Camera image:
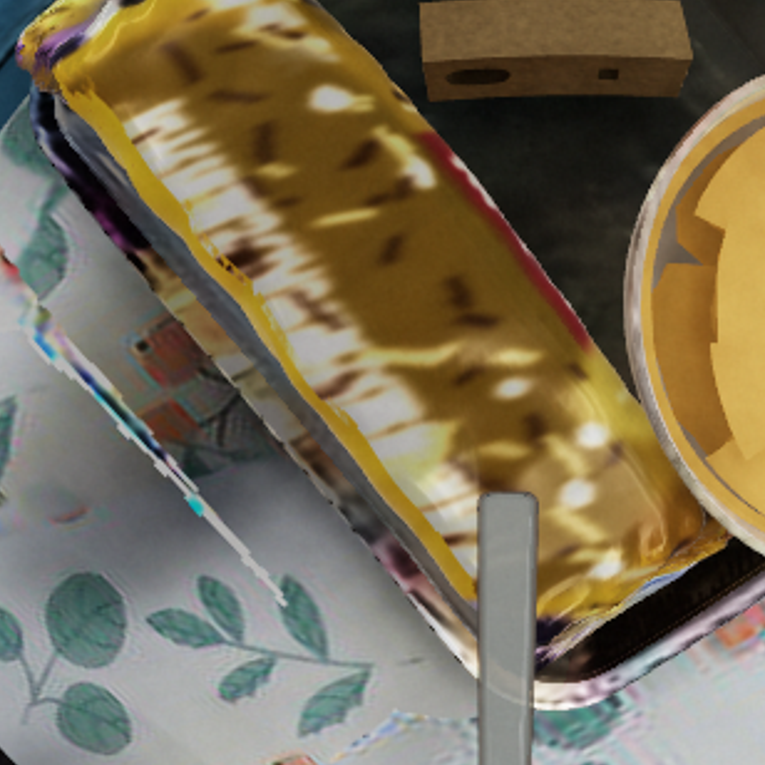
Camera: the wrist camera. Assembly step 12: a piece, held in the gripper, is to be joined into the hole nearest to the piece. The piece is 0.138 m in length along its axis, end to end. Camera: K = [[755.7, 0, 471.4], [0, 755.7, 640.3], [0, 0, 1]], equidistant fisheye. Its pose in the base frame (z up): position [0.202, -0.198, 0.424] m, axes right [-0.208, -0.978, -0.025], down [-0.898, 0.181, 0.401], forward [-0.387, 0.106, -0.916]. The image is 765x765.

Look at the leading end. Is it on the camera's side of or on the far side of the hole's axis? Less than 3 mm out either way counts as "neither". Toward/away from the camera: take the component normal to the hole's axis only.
camera's side

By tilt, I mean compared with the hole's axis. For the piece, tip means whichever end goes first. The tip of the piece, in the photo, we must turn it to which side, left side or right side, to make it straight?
left

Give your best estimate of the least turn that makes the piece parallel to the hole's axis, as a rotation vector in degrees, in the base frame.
[1, -1, 4]

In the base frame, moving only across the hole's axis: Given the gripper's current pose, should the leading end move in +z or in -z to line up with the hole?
-z

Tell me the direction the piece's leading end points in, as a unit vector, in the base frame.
[0.93, -0.20, -0.31]

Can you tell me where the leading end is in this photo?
[508, 491]

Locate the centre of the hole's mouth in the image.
[478, 76]

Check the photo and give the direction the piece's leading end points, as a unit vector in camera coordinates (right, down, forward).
[0.01, -1.00, -0.10]

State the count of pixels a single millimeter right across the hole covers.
4.3

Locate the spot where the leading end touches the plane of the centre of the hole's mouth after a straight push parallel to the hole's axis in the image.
[477, 63]
